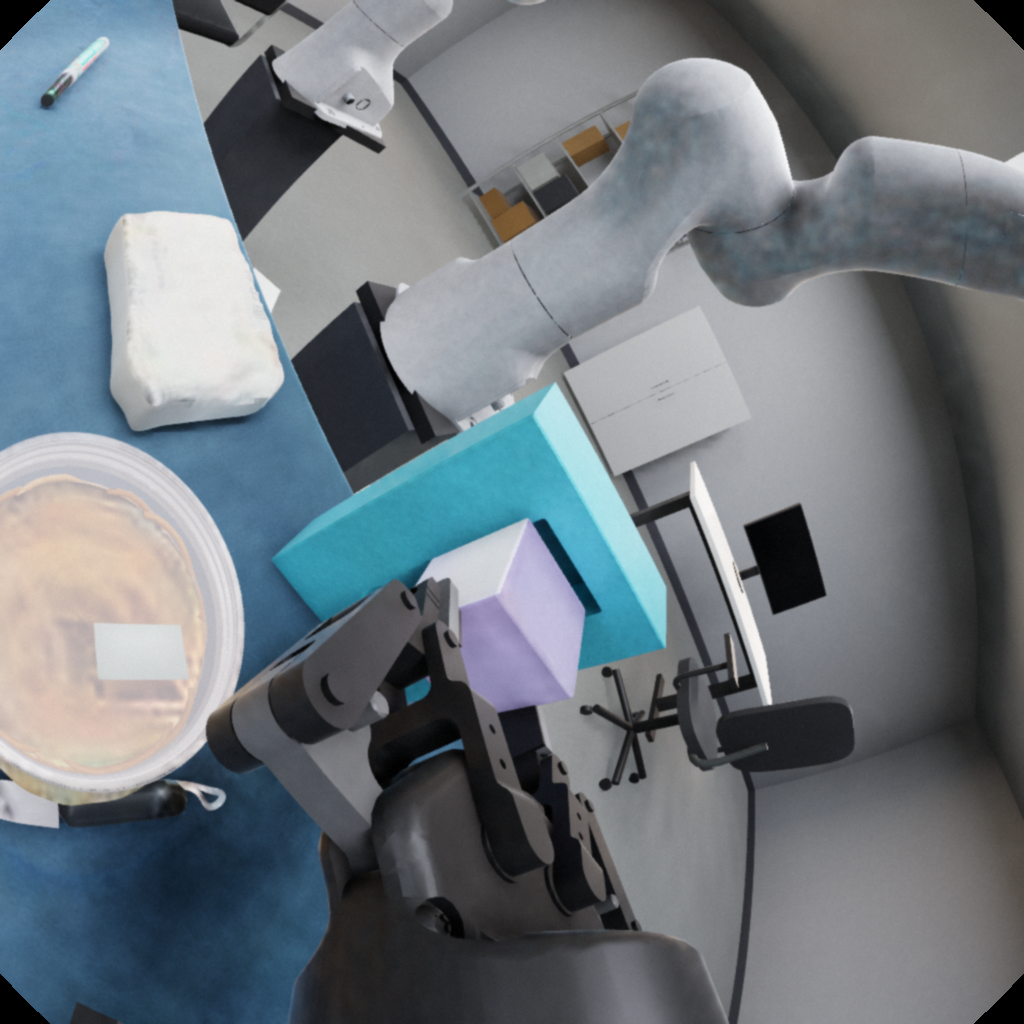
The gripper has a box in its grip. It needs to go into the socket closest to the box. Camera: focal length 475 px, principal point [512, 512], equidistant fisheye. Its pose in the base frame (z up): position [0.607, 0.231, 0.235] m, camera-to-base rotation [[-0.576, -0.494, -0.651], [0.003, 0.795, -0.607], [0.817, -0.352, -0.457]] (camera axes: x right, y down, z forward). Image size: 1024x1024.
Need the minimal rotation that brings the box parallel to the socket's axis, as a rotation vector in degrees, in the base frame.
[-3, 1, 0]

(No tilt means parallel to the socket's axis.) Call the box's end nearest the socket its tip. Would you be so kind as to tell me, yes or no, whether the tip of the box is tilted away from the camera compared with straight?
Yes

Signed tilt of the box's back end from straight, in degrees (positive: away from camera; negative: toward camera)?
-2.4°

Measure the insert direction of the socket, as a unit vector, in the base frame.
[-0.45, -0.90, 0.00]

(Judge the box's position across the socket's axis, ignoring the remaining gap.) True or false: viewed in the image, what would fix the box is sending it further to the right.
True

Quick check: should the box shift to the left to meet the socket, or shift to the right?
It should shift to the right.

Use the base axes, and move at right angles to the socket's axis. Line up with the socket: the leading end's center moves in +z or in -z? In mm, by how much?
4.8 mm +z

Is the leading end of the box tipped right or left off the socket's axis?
Left

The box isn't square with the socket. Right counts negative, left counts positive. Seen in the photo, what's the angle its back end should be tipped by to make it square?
1.8°
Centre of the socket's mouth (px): [524, 585]
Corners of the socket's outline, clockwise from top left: [446, 557], [544, 517], [602, 611], [507, 638]
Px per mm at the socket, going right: 2.3
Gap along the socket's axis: 2.4 mm
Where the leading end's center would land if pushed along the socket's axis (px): [509, 580]
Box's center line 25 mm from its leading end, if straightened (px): [492, 622]
